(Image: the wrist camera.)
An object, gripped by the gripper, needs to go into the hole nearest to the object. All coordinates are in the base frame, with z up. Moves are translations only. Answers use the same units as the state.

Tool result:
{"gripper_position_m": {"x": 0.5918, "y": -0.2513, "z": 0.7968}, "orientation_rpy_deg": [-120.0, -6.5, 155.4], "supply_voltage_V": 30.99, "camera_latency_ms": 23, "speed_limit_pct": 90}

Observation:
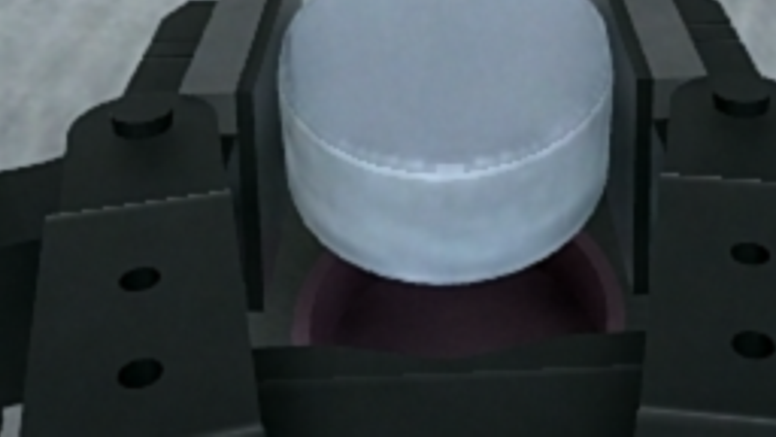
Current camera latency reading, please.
23 ms
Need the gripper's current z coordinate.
0.7968
